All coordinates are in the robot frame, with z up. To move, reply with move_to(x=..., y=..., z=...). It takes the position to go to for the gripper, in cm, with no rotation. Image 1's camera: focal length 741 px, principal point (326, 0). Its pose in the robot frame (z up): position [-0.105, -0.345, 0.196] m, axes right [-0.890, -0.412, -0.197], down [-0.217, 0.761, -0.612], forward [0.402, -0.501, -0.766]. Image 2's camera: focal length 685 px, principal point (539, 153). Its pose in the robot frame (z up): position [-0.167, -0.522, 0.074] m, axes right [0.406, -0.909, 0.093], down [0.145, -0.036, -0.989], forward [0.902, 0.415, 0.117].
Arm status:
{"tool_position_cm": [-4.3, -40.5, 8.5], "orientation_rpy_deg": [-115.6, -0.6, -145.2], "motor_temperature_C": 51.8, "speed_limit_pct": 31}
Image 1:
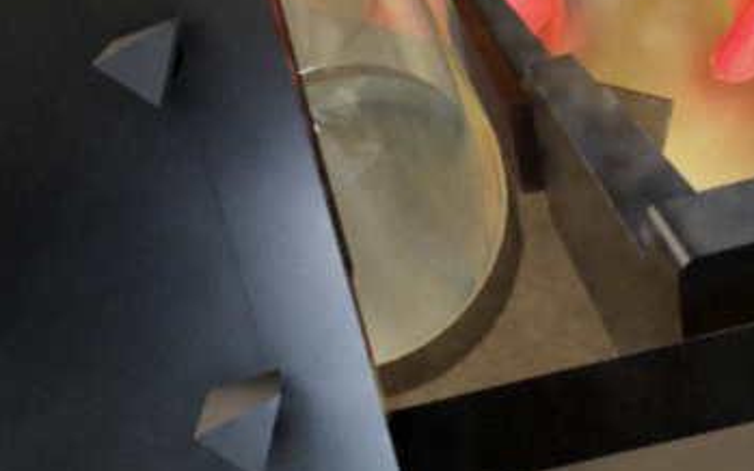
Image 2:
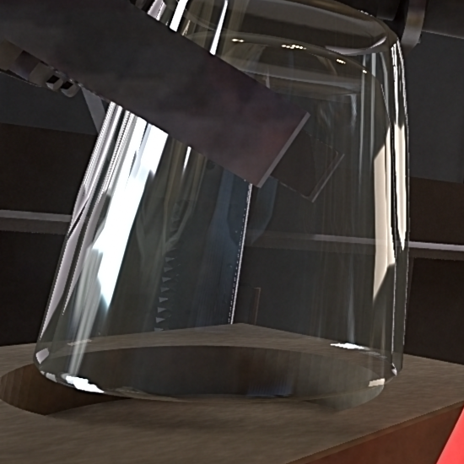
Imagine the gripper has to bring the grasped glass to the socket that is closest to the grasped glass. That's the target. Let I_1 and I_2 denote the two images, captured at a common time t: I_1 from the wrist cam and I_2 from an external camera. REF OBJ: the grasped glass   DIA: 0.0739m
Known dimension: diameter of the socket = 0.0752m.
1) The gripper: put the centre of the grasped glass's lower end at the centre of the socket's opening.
move_to(x=-4.7, y=-40.2, z=8.2)
